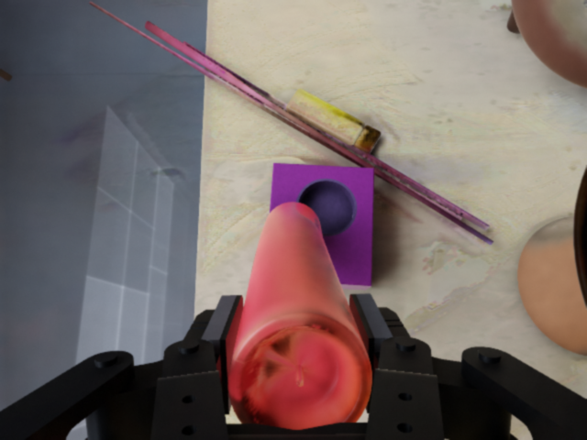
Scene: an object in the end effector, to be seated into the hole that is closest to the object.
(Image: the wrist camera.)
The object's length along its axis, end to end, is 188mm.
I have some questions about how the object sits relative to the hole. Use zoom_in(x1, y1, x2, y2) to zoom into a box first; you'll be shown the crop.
zoom_in(90, 0, 410, 320)
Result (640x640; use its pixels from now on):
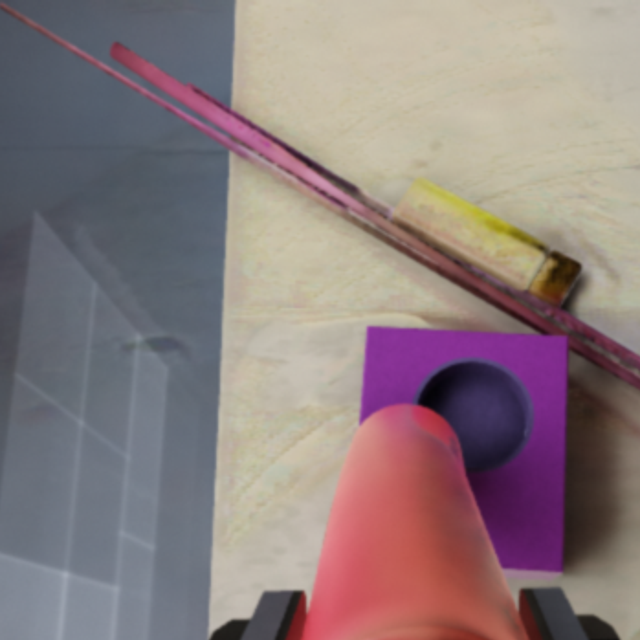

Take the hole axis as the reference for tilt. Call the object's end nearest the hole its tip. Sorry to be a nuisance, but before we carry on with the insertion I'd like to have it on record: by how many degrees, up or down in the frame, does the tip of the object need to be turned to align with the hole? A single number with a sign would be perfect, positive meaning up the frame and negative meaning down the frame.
-24°

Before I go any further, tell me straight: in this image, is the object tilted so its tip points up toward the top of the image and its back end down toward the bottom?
Yes

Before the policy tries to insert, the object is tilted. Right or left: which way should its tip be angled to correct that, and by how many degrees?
Right, 2 degrees

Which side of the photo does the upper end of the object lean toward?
The right.

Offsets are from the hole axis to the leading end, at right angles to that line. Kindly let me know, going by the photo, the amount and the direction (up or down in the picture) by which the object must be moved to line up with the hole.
Up, 17 mm

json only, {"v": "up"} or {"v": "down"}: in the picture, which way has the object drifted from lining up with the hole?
{"v": "down"}

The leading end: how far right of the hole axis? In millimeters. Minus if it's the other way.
-23

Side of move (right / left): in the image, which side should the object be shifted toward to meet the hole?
Right
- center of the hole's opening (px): (472, 414)
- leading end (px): (405, 458)
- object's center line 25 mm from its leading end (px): (406, 474)
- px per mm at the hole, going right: 2.9
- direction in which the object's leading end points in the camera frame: [-0.02, -0.18, 0.98]
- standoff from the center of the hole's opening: 8 mm
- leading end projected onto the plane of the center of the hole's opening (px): (406, 463)
